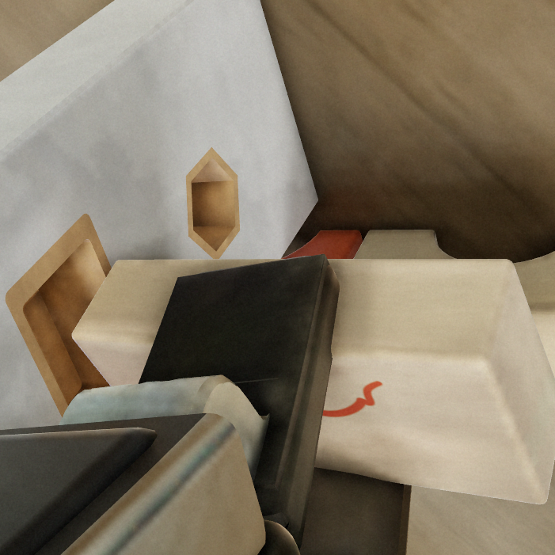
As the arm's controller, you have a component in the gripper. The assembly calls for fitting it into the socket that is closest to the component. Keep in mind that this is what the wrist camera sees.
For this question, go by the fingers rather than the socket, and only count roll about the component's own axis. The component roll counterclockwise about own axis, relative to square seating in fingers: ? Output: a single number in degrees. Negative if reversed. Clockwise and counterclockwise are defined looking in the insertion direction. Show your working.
Across its leading end, its midline runs from [115, 395] to [158, 317]
Square in the fingers, that would run from [113, 394] to [159, 319]
So it's rolled about 3° counterclockwise
So: 3

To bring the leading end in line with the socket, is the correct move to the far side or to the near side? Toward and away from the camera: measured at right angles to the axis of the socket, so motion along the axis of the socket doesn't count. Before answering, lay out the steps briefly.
Leading end at [137, 355], socket at [94, 353]
Gap along the axis ≈ 3.5 mm
Pushed straight in, it lands at [119, 354]
Its miss has a component of 25.5 px to the far side
Scale that way ≈ 3.97 px/mm
Offset = 25.5 / 3.97 = 6.4 mm
So: near side

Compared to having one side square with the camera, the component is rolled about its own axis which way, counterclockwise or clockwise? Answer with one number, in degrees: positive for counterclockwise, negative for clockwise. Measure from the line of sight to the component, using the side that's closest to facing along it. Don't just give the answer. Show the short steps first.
Across its leading end, its midline runs from [115, 395] to [158, 317]
Square to the camera, that would run from [133, 405] to [141, 306]
So it's rolled about 35° clockwise
So: -35

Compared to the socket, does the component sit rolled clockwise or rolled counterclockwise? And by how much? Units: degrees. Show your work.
Across its leading end, its midline runs from [115, 395] to [158, 317]
Matched to the socket, that would run from [110, 388] to [162, 325]
So it's rolled about 12° counterclockwise
So: counterclockwise, 12°

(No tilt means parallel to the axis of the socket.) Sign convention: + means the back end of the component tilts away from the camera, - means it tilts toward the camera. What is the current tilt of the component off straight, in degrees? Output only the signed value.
-4

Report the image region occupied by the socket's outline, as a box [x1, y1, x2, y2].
[20, 236, 154, 470]

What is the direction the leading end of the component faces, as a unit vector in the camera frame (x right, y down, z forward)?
[-0.82, 0.05, 0.57]

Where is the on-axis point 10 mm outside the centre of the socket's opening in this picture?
[147, 357]

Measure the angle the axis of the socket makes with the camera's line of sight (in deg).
52°
